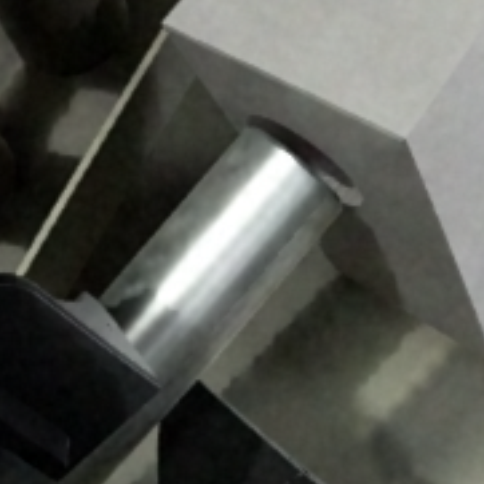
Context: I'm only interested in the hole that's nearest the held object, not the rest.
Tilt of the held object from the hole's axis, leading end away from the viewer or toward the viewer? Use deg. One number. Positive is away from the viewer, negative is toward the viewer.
-8
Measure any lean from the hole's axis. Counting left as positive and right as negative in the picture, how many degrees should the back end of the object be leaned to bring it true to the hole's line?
-3°
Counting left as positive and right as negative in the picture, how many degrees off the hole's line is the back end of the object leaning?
3°
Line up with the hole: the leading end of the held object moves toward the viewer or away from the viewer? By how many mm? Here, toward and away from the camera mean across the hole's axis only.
Can't tell exactly from this view: somewhere between 1 mm away and 12 mm away. A closer look or another angle would help.
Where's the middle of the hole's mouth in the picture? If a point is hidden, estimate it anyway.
(303, 161)
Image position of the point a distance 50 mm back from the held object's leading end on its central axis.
(151, 335)
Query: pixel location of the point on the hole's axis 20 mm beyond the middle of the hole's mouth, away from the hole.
(250, 230)
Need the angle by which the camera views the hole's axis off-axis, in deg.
76°
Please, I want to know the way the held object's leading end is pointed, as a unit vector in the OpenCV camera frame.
[0.65, -0.76, 0.08]
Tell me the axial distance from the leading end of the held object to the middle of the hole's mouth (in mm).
2 mm
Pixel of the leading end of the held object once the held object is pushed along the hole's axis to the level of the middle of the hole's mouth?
(303, 156)
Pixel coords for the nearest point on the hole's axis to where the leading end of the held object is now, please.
(297, 169)
